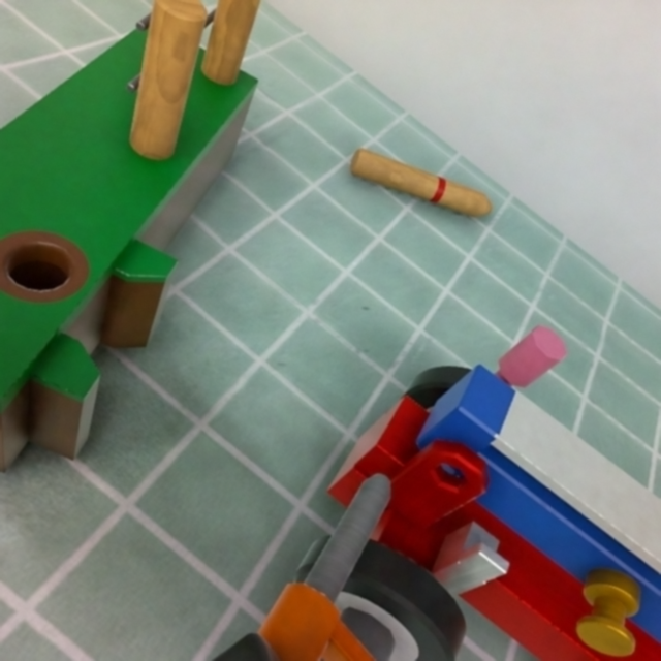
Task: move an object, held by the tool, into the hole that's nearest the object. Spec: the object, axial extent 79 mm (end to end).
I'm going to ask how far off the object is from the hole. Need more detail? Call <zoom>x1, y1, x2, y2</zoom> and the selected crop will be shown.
<zoom>280, 330, 570, 620</zoom>
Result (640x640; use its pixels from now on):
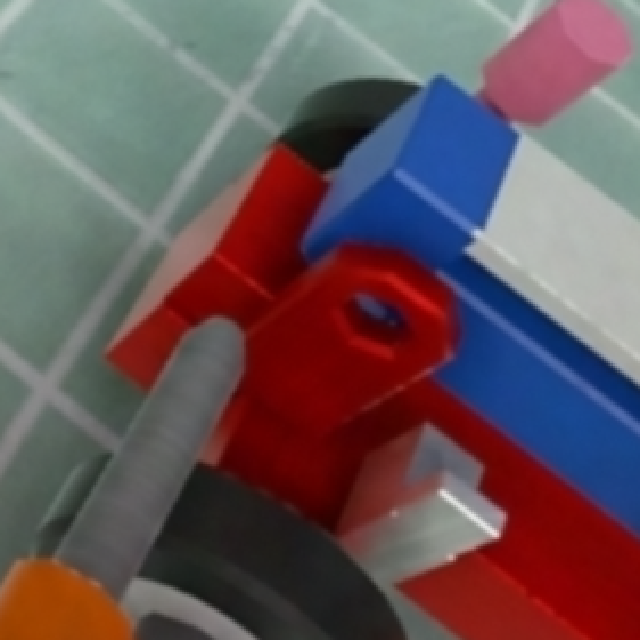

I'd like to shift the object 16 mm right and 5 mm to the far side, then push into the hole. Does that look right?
Yes. It's already straight, so go ahead.
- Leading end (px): [226, 329]
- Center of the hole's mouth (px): [373, 326]
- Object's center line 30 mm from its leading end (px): [108, 540]
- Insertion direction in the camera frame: [0.47, -0.56, 0.68]
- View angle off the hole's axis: 53°
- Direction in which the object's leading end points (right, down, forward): [0.47, -0.55, 0.69]
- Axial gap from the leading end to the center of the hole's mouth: 14 mm
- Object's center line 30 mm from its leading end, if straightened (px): [109, 543]
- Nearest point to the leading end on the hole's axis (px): [335, 414]
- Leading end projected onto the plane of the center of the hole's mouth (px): [271, 247]
